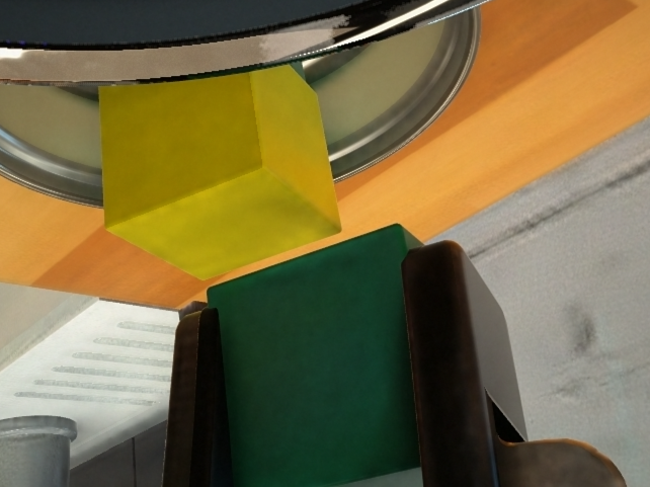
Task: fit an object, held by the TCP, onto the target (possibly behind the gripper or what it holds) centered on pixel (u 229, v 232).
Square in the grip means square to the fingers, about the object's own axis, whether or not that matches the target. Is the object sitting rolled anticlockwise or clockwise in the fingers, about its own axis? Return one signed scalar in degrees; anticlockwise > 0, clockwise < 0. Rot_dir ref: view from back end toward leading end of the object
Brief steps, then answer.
Across its leading end, its midline runs from (257, 311) to (438, 252)
Square in the fingers, that would run from (256, 310) to (438, 253)
So it's rolled about 1° anticlockwise
Answer: 1
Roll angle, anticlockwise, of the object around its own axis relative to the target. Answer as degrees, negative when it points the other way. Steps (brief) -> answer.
Across its leading end, its midline runs from (257, 311) to (438, 252)
Matched to the target, that would run from (255, 310) to (439, 253)
So it's rolled about 1° anticlockwise
Answer: 1
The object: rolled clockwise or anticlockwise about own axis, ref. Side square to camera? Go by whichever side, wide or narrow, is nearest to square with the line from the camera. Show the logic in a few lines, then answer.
Across its leading end, its midline runs from (257, 311) to (438, 252)
Square to the camera, that would run from (244, 300) to (444, 265)
So it's rolled about 22° anticlockwise
Answer: anticlockwise
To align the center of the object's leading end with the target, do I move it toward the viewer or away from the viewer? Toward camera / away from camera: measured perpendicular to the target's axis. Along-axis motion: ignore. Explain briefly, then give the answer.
Leading end at (343, 283), target at (229, 232)
Gap along the axis ≈ 16.7 mm
Pushed straight on, it lands at (325, 182)
Its miss has a component of 34.5 px toward the viewer
Scale that way ≈ 2.88 px/mm
Offset = 34.5 / 2.88 = 12.0 mm
Answer: away
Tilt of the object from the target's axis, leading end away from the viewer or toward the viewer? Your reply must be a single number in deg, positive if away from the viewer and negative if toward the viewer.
-1
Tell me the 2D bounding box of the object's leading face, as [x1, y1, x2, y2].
[203, 219, 470, 331]
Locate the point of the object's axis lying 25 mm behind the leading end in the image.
(375, 460)
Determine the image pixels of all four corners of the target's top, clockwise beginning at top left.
(101, 230), (264, 167), (345, 233), (201, 283)
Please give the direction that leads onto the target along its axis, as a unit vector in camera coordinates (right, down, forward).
[-0.14, -0.87, 0.47]
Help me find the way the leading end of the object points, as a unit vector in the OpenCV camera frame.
[-0.14, -0.88, 0.45]
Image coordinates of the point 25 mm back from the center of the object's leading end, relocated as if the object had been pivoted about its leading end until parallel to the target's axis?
(376, 459)
